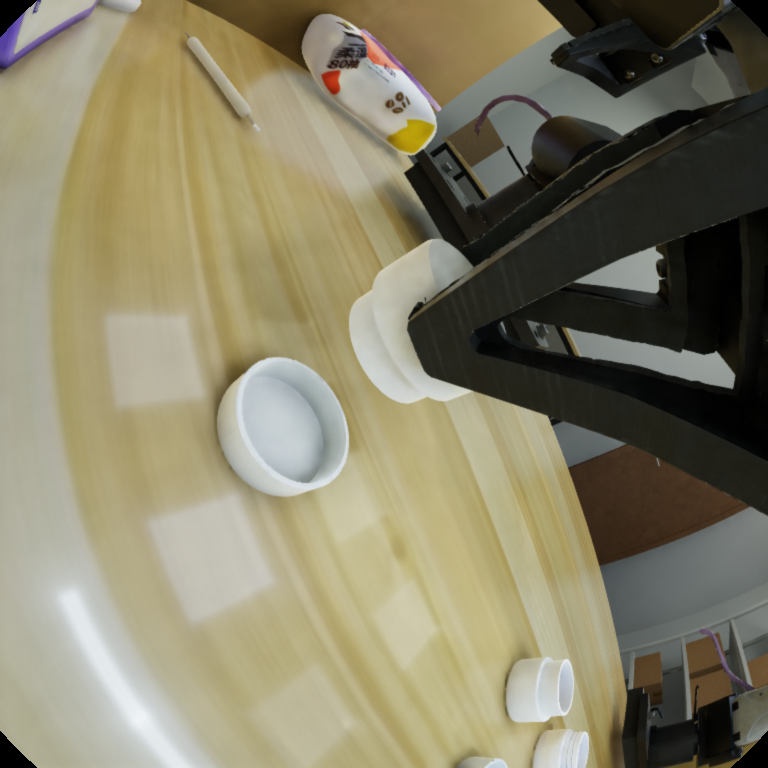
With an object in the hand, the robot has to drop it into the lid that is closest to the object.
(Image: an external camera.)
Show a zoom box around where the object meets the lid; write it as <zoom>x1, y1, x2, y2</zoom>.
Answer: <zoom>200, 240, 520, 560</zoom>
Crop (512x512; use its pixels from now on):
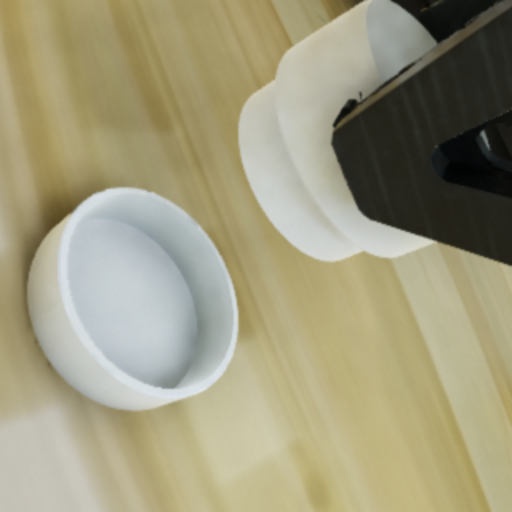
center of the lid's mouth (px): (158, 287)
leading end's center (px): (306, 171)
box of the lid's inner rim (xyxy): [66, 194, 233, 389]
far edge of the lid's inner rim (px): (214, 251)
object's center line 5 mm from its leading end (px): (332, 158)
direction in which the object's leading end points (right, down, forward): [-0.74, 0.34, 0.58]
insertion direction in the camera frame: [-0.75, 0.41, 0.53]
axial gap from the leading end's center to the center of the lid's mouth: 21 mm
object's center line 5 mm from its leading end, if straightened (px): (332, 156)
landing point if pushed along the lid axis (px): (213, 228)
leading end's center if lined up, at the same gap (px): (260, 228)

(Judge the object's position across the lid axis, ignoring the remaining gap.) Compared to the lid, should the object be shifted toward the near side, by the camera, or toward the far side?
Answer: Toward the near side, 19 mm.

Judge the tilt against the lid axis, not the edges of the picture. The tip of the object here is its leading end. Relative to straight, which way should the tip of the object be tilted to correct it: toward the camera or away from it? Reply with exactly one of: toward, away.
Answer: toward

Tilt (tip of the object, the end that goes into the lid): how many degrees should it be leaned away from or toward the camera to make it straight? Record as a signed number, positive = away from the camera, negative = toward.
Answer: -4°

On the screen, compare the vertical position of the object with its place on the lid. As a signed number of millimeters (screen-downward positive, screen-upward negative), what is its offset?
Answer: -3 mm

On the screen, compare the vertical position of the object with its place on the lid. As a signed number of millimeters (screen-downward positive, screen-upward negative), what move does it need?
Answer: +3 mm

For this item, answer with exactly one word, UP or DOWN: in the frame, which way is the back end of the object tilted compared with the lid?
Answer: DOWN

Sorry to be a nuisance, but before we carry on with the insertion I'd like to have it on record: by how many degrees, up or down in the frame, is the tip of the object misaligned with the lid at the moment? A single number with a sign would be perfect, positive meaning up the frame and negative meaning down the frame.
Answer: +3°
